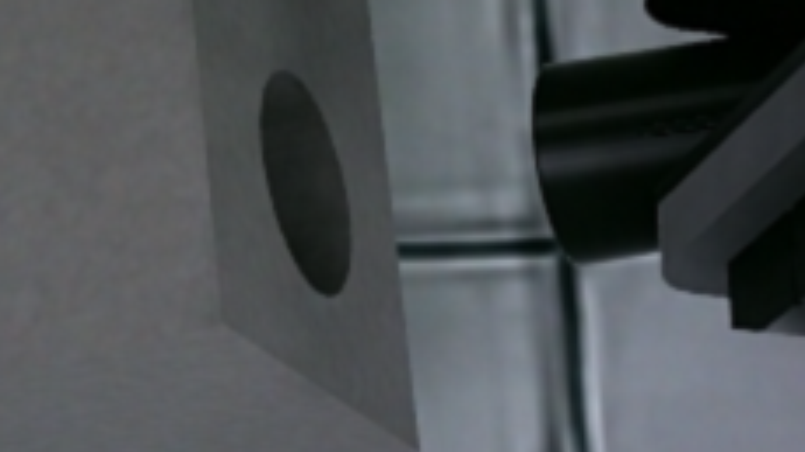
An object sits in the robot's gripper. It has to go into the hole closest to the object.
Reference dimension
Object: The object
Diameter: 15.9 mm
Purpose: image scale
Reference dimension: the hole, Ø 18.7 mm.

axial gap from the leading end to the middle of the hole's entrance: 22 mm

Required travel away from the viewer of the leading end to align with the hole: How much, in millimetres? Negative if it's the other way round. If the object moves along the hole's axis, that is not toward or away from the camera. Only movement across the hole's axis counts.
4

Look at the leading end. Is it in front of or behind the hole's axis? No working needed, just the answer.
in front
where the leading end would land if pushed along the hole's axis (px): (301, 226)

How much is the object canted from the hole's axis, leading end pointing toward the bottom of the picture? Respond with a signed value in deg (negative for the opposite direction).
-3.7
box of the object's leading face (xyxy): [530, 64, 594, 267]
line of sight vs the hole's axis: 71.1 deg
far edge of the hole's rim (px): (342, 175)
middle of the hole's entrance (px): (306, 183)
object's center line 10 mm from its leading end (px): (688, 144)
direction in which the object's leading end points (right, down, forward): [-0.91, 0.17, 0.38]
